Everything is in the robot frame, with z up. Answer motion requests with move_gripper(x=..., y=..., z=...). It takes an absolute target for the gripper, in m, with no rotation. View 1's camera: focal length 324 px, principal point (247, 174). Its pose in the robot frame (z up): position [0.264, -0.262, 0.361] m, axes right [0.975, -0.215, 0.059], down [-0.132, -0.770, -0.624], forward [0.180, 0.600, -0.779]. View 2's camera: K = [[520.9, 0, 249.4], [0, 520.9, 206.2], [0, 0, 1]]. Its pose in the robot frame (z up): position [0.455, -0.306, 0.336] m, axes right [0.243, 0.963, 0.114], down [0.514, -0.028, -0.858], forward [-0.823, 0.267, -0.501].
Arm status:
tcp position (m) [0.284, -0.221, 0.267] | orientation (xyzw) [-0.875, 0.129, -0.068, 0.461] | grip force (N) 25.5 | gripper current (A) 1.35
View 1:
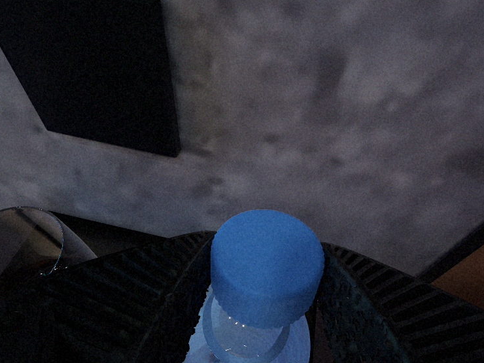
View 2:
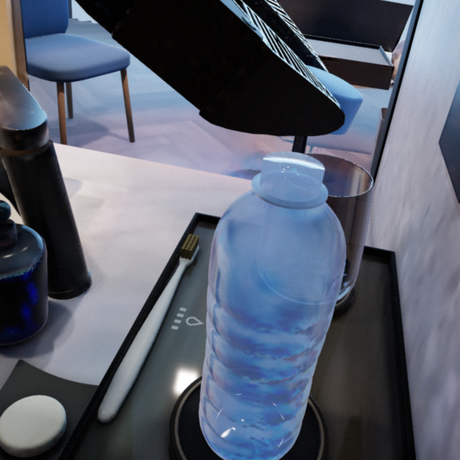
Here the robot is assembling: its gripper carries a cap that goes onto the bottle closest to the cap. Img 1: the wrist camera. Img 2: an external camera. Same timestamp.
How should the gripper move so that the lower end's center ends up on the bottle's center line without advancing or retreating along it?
move_gripper(x=0.281, y=-0.223, z=0.267)
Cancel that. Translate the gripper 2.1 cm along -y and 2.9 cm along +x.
move_gripper(x=0.313, y=-0.242, z=0.267)
